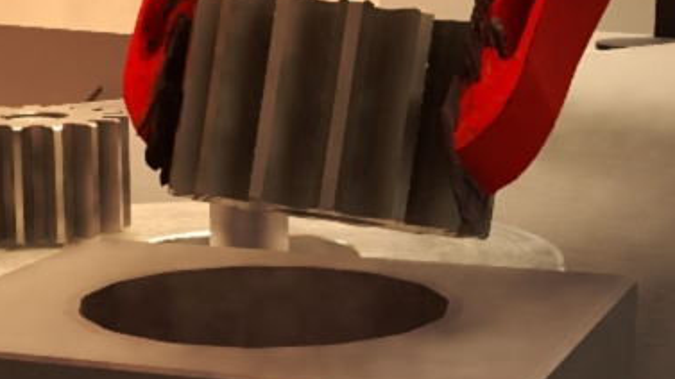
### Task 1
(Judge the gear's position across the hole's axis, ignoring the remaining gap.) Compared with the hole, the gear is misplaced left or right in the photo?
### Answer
Right

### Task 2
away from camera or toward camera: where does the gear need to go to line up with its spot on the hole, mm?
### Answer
toward camera, 7.3 mm

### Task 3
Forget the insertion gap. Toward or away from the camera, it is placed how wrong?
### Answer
Too far away from the camera

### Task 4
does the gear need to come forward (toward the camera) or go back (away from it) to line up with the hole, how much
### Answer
forward, 7.3 mm

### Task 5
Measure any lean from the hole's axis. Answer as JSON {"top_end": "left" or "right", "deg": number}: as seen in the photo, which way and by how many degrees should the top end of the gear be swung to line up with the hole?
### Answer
{"top_end": "left", "deg": 8}

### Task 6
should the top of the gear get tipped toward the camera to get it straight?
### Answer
yes

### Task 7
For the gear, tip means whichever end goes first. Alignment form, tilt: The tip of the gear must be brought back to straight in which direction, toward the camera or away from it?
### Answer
The tip must be brought back 12° away from the camera.
